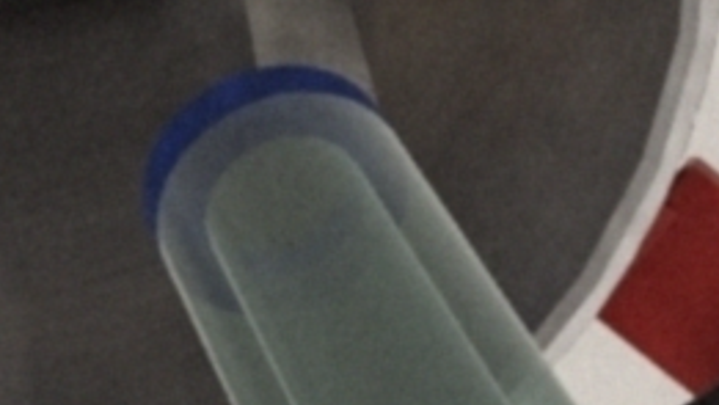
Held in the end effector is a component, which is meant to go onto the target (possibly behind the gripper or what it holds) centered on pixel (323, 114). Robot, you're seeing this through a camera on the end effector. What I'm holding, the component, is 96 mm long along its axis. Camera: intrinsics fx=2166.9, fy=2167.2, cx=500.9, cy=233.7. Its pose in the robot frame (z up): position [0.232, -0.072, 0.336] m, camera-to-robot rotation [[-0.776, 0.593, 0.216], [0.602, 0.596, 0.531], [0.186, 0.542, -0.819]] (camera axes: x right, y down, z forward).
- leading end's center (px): (269, 177)
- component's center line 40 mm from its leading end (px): (393, 396)
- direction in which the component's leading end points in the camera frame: [-0.37, -0.53, 0.76]
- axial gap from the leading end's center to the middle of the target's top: 9.0 mm
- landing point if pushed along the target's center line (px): (261, 135)
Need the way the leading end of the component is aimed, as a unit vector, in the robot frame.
[0.14, -0.14, -0.98]
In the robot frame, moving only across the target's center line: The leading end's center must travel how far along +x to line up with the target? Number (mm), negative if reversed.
-6.7
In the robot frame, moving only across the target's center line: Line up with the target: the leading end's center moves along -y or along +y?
+y
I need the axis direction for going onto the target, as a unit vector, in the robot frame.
[0.00, 0.00, -1.00]
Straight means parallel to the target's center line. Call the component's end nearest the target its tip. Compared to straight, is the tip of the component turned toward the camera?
Yes
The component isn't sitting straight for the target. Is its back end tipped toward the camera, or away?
Away
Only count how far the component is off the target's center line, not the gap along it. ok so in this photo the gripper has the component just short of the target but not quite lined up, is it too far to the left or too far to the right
too far to the left
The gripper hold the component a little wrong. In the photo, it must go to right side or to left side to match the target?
Right side
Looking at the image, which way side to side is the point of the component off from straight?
Left
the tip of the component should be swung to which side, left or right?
right
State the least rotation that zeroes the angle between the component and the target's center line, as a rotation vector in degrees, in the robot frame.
[8, 8, 0]
